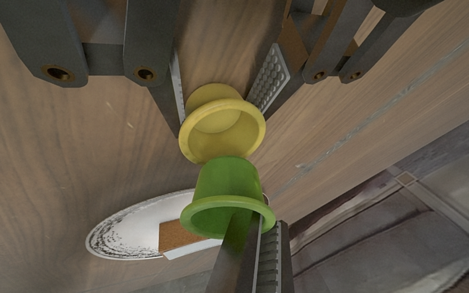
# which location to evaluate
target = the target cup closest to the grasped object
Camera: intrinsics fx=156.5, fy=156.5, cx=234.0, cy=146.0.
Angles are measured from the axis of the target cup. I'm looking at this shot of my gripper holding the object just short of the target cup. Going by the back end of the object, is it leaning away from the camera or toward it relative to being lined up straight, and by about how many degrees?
Toward the camera, 7°
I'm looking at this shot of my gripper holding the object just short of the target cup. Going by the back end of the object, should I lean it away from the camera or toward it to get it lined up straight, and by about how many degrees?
Away from the camera, 7°
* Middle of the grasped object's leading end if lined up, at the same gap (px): (229, 151)
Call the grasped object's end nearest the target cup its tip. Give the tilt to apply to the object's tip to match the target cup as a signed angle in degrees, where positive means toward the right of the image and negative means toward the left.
-15°
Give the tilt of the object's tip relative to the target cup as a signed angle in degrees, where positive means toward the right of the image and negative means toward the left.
+15°
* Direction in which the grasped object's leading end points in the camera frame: [-0.01, -0.68, 0.73]
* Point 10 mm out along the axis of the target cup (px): (229, 153)
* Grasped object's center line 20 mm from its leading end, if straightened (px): (237, 199)
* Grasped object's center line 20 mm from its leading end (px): (228, 199)
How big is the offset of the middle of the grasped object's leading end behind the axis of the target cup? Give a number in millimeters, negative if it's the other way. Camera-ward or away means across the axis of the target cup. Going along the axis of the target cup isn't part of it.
22.3
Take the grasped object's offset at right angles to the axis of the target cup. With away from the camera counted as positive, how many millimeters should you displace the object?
-22.3 mm
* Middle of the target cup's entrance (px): (225, 141)
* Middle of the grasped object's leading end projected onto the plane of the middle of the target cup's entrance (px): (226, 163)
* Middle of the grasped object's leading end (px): (229, 173)
